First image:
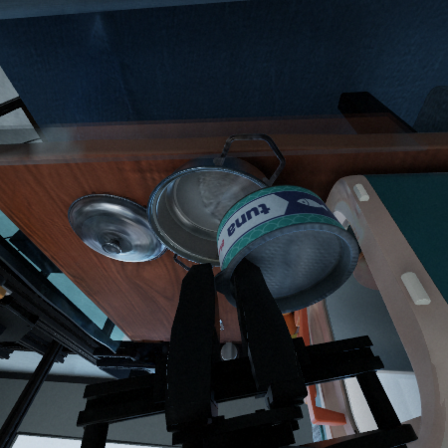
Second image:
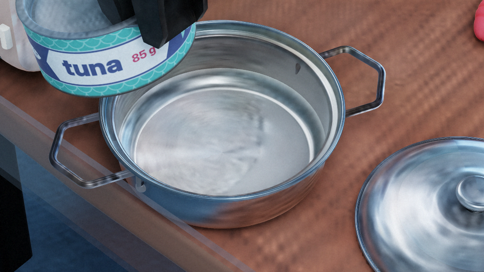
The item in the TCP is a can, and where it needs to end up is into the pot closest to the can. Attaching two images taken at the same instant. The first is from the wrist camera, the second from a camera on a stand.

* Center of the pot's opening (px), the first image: (216, 226)
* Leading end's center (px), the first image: (271, 232)
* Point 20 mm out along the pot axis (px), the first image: (213, 248)
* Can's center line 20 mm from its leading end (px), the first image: (283, 258)
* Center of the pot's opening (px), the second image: (222, 104)
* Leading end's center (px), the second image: (118, 45)
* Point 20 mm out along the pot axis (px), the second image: (222, 70)
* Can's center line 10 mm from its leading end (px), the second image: (111, 26)
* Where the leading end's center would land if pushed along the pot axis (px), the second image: (121, 87)
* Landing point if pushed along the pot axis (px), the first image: (269, 204)
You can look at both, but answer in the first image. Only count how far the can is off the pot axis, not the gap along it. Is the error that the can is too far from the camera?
No
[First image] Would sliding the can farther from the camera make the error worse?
No
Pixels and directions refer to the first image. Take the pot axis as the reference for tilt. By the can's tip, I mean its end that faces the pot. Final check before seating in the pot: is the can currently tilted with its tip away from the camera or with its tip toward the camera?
It is tilted with its tip 6° away from the camera.
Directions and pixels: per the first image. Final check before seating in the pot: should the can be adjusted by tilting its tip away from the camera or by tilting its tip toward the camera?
It should be adjusted by tilting its tip 6° toward the camera.
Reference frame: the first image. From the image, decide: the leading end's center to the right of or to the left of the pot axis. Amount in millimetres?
36 mm right
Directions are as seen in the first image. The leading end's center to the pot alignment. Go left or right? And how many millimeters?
36 mm left
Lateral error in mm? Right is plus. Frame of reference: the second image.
-41 mm
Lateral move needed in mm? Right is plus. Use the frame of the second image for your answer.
41 mm
